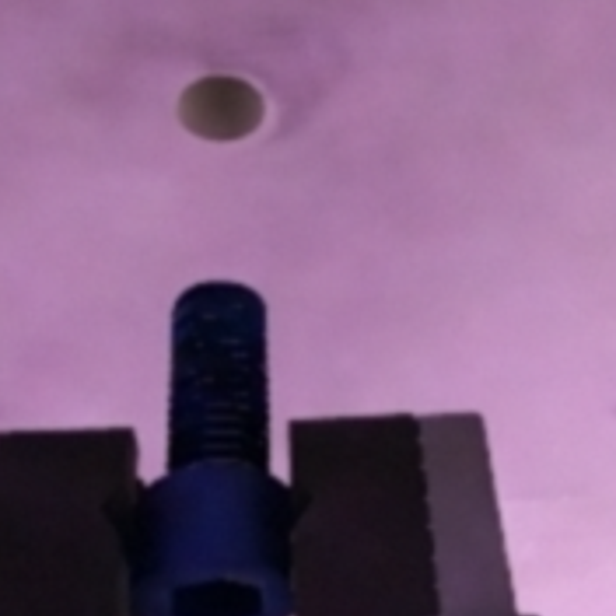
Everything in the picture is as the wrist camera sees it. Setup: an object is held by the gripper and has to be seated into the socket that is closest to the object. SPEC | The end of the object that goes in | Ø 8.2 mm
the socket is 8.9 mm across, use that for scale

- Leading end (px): (219, 307)
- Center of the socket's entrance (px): (220, 110)
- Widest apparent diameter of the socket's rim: 88 px
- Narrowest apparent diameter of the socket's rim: 64 px
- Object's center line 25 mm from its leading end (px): (214, 569)
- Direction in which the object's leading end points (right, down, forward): [-0.05, -0.71, 0.70]
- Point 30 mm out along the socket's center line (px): (218, 345)
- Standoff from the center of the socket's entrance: 27.1 mm

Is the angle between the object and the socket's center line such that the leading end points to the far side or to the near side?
Far side

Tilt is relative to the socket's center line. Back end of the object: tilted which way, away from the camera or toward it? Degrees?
Toward the camera, 1.9°

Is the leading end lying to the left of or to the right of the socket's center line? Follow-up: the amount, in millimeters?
0.0 mm

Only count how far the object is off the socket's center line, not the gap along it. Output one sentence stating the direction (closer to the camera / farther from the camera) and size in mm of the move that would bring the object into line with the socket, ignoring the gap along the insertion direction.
Move it 1.7 mm farther from the camera.

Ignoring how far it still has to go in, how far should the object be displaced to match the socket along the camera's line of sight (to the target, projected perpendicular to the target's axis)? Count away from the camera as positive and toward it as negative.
+1.7 mm
